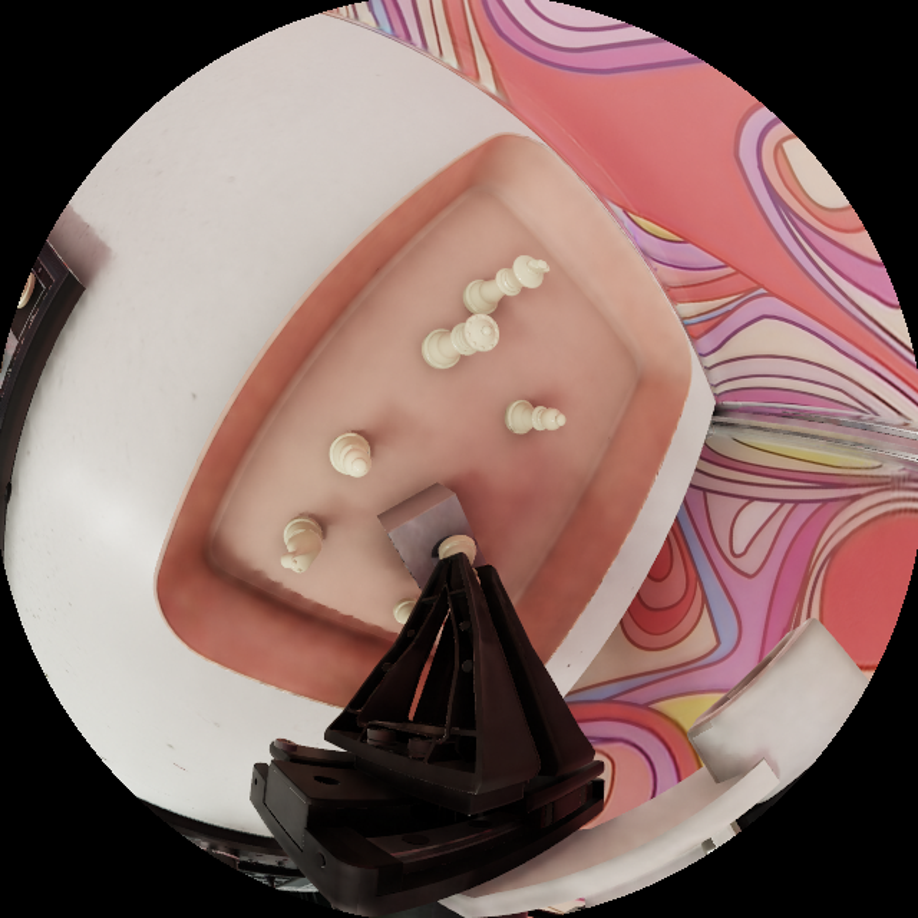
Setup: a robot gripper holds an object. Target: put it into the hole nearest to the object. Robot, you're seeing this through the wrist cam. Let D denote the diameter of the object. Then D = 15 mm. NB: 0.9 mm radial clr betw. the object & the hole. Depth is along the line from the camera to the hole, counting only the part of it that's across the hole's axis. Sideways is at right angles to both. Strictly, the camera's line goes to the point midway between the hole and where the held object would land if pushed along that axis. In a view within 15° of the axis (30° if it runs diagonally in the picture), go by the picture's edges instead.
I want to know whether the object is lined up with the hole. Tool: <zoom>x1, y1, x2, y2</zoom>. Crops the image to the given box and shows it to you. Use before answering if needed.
<zoom>360, 460, 510, 610</zoom>
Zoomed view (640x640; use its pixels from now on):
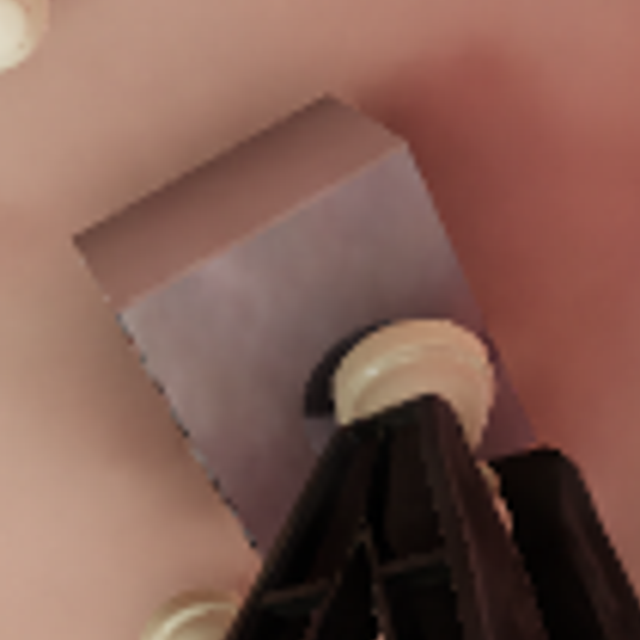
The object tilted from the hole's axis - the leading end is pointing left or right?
right
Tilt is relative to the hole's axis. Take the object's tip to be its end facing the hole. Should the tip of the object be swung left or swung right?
It should be swung left.
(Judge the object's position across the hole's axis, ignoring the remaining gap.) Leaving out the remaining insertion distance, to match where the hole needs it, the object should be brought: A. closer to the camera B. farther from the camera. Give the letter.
B
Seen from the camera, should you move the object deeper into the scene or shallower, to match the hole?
Deeper
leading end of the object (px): (410, 377)
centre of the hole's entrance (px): (382, 399)
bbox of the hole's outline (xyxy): [302, 321, 458, 475]
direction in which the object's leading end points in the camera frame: [-0.22, -0.48, 0.85]
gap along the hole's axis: 5 mm
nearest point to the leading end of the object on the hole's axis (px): (404, 422)
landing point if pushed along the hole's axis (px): (387, 355)
